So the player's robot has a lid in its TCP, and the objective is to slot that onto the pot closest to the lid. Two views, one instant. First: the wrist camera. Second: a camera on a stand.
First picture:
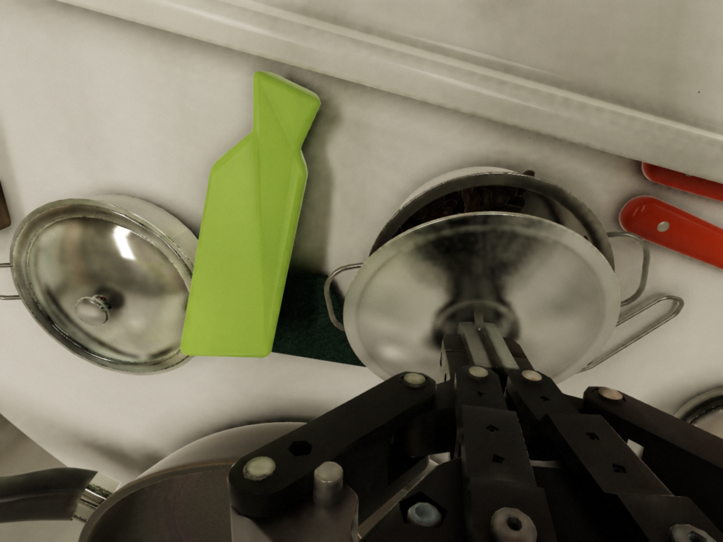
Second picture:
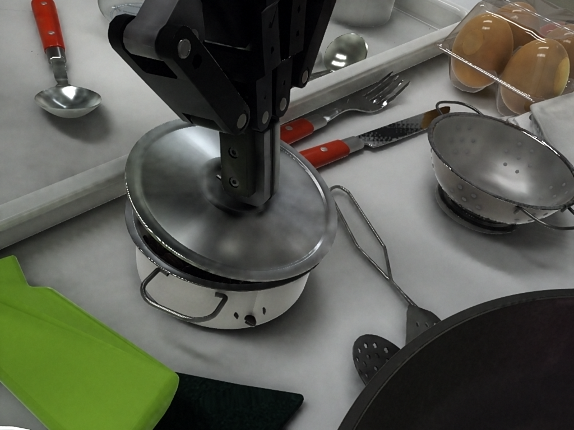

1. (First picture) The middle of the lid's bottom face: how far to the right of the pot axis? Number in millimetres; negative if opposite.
-6.7
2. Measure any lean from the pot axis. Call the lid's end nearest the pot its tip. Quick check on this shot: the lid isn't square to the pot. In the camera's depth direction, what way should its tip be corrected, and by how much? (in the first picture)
Away from the camera, 11°
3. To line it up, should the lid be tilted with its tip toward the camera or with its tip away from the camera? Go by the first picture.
Tilt it 11° with its tip away from the camera.
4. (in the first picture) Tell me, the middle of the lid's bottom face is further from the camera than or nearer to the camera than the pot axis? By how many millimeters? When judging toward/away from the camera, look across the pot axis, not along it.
1.4 mm further
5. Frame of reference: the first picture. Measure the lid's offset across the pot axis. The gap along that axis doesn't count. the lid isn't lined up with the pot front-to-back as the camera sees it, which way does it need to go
forward, toward the camera
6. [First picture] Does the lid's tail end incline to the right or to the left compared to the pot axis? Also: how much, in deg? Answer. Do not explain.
3 degrees left
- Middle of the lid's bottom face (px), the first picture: (473, 323)
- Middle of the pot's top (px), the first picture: (484, 291)
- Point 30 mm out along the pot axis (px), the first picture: (496, 334)
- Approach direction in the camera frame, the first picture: [0.11, -0.46, 0.88]
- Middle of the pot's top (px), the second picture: (231, 213)
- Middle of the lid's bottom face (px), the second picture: (235, 193)
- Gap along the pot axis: 18.3 mm
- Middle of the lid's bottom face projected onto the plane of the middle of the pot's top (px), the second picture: (230, 222)
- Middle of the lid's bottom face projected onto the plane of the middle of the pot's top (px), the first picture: (468, 298)
